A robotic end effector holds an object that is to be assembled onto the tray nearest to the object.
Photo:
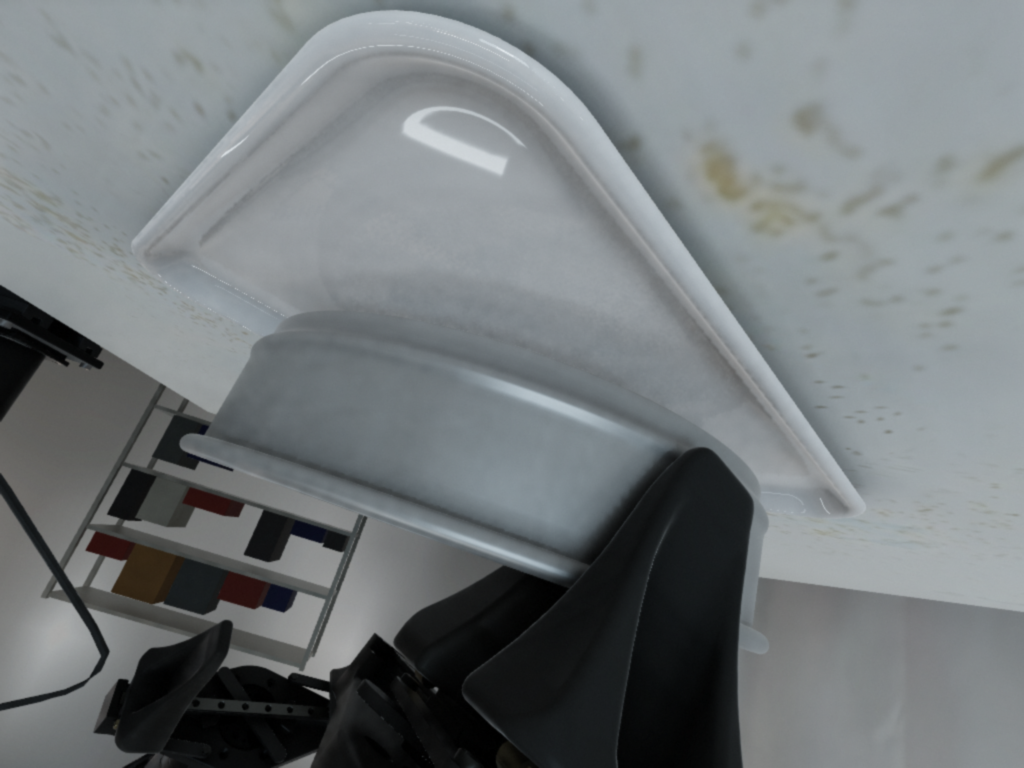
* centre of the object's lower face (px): [507, 434]
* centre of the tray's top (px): [524, 405]
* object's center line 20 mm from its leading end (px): [491, 480]
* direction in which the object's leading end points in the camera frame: [0.31, -0.90, 0.32]
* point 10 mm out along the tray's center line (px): [517, 428]
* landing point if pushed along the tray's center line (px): [514, 410]
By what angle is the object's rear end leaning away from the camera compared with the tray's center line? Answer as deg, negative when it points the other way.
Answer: 0
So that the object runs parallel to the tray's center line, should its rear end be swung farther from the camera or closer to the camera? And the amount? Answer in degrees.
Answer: 0 degrees
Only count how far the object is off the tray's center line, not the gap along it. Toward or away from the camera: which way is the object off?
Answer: Away from the camera
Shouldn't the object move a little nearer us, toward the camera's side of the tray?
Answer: Yes
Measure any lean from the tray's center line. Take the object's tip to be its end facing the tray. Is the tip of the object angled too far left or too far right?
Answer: Too far right
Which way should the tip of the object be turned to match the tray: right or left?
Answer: Left
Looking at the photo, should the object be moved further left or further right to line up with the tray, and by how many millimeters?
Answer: Further right, 3 mm
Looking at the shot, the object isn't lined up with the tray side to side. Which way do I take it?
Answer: Right
